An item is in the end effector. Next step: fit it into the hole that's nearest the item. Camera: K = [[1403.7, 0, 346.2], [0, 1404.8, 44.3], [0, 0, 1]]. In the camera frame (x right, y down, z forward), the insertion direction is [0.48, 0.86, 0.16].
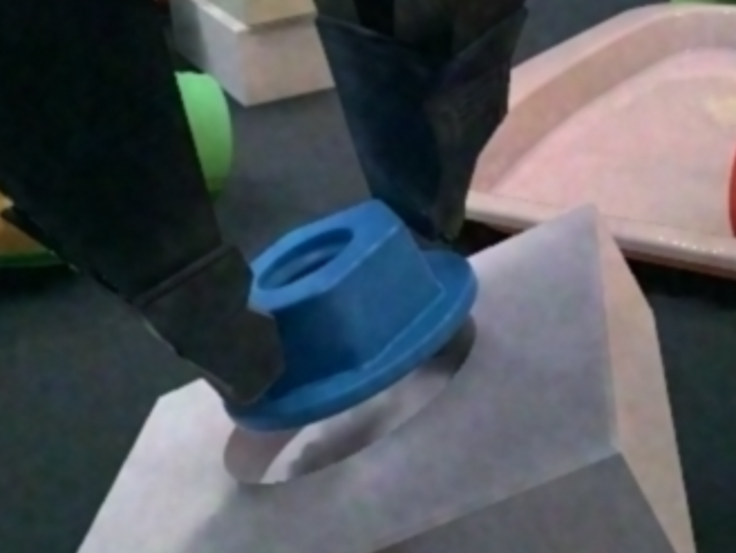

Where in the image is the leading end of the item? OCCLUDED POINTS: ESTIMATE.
(353, 344)

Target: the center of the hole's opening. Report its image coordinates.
(348, 388)

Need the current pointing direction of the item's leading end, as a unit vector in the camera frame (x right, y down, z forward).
[0.47, 0.86, 0.18]

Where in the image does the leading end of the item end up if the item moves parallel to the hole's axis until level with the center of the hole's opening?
(374, 380)

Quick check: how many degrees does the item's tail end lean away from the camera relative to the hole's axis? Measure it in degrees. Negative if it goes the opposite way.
-1

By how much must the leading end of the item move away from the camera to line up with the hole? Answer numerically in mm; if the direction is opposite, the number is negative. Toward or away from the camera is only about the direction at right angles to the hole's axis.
+2.1
